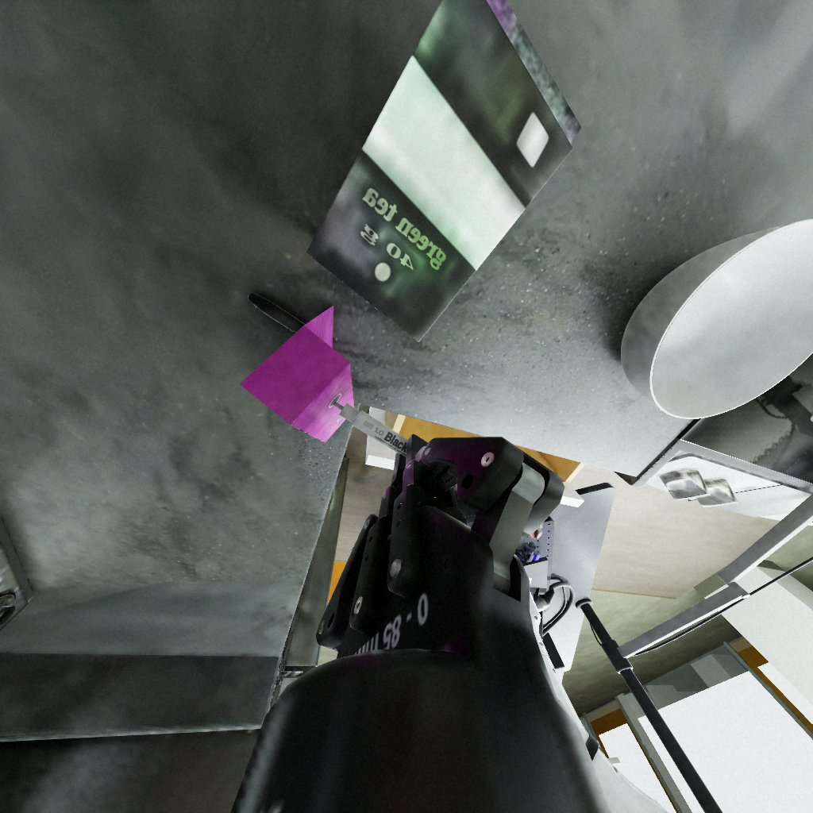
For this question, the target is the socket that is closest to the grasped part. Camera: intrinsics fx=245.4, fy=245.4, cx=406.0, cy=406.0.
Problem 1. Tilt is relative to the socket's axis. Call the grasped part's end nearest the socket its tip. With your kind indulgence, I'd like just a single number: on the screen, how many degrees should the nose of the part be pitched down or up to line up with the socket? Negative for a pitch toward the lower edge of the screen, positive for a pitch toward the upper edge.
+7°
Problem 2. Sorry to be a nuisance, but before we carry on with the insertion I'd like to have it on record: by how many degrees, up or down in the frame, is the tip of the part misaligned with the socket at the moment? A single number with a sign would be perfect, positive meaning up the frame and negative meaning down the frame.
-7°
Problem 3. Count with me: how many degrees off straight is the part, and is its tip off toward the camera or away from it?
9 degrees, toward the camera.
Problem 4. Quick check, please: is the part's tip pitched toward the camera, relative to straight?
Yes
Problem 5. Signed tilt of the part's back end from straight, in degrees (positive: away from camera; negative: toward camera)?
+9°
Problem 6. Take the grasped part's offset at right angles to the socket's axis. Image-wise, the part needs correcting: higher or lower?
Higher
